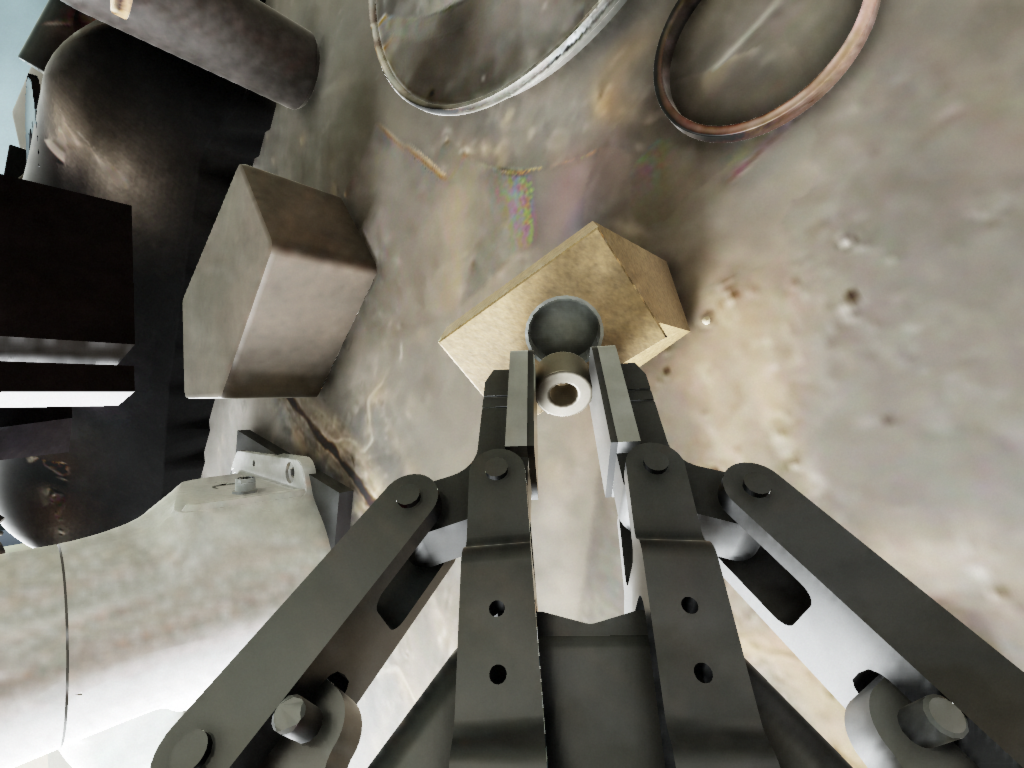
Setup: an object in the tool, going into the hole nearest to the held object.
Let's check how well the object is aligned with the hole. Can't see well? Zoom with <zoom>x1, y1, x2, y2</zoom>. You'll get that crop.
<zoom>420, 250, 640, 470</zoom>
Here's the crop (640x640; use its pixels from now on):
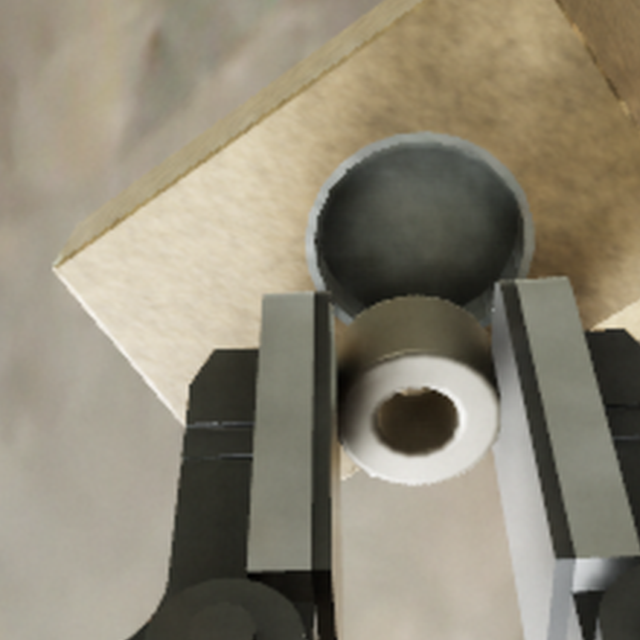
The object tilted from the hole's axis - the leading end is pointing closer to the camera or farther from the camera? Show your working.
If it were straight, the object would be seen about 24° from end-on
It's seen about 35° from end-on
Its tail end leans 35 - 24 = 11° farther from the camera, so its leading end points closer to the camera
=> Closer
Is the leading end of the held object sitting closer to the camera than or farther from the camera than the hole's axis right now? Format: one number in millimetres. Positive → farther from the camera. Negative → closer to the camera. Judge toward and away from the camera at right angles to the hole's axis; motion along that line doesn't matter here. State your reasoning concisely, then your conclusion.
Leading end at (412, 361), hole at (419, 244)
Gap along the axis ≈ 2.9 mm
Pushed straight in, it lands at (411, 350)
Its miss has a component of 104.1 px farther from the camera
Scale that way ≈ 8.77 px/mm
Offset = 104.1 / 8.77 = 11.9 mm
=> 11.9
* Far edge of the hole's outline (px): (428, 340)
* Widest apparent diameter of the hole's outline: 212 px
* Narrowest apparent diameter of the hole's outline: 198 px
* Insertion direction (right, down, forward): [0.06, -0.43, 0.90]
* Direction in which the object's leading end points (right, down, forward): [0.03, -0.59, 0.81]
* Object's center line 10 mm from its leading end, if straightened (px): (415, 402)
